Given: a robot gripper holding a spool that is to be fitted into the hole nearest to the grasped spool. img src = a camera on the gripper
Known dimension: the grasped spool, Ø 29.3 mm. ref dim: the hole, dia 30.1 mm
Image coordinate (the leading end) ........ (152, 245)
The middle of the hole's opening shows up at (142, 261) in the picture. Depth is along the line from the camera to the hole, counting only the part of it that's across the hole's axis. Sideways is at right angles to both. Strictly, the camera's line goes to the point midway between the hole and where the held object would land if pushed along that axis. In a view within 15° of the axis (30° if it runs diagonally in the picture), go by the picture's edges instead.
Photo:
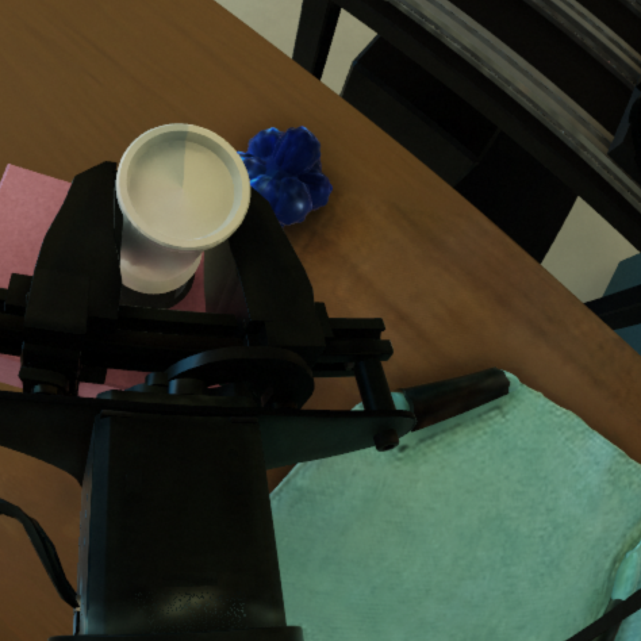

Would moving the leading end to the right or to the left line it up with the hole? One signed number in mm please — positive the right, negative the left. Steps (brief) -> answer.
Leading end at (152, 245), hole at (142, 261)
Gap along the axis ≈ 10.2 mm
Pushed straight in, it lands at (143, 260)
Its miss has a component of 0.9 px to the right
Scale that way ≈ 3.28 px/mm
Offset = 0.9 / 3.28 = 0.3 mm
Answer: -0.3
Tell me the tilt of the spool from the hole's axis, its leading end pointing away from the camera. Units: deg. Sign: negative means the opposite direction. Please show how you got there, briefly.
If it were straight, the spool would be seen about 33° from end-on
It's seen about 17° from end-on
Its rear end leans 33 - 17 = 16° nearer to the camera, so its leading end points further from the camera
Answer: 16
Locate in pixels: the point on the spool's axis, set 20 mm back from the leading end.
(163, 225)
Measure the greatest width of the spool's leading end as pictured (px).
101 px
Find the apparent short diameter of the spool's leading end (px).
94 px
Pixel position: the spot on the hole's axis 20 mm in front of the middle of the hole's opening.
(159, 229)
